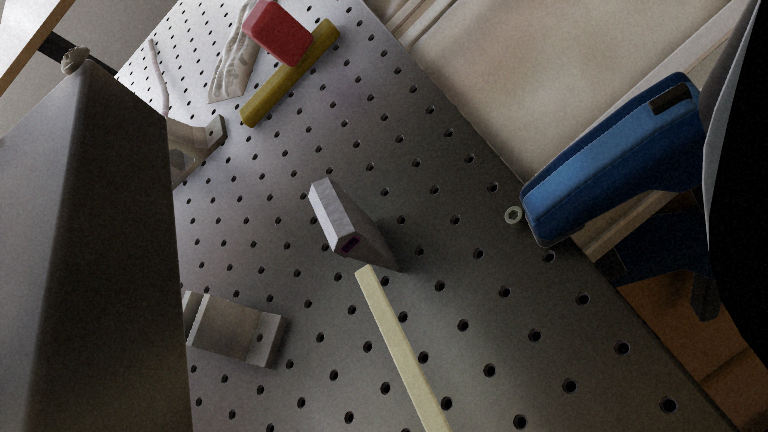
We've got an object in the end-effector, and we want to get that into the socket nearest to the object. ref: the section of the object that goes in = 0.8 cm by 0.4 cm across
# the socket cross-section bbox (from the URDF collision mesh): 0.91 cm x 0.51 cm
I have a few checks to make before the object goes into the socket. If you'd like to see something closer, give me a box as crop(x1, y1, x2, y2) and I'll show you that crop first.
crop(300, 200, 410, 310)
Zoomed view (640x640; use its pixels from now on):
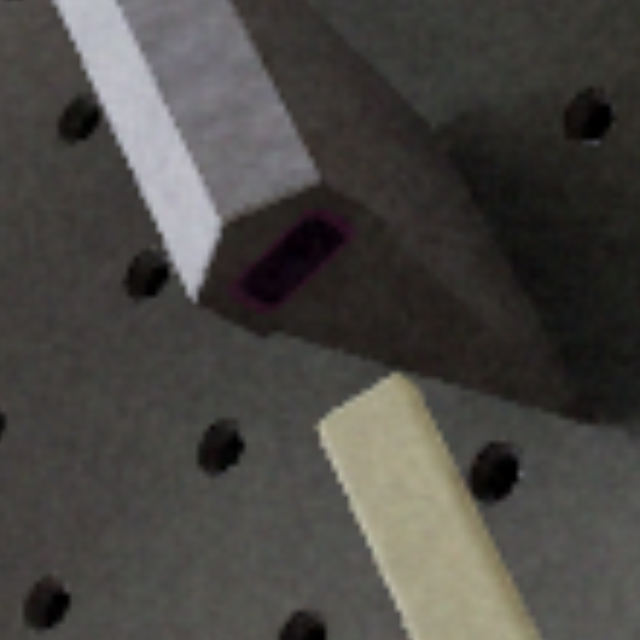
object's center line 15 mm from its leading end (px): (433, 547)
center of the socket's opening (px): (292, 261)
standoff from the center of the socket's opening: 21 mm
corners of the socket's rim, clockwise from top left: (233, 286), (310, 213), (350, 235), (274, 308)
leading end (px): (365, 405)
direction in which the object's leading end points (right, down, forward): [-0.35, -0.63, 0.69]
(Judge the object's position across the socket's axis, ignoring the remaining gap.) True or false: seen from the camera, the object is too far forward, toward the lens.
True
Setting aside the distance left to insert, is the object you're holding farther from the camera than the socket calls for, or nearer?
Nearer
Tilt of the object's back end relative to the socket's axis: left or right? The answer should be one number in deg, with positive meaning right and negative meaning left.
-1
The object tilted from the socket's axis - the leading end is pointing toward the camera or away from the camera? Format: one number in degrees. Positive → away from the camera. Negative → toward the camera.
1
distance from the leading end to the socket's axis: 5 mm
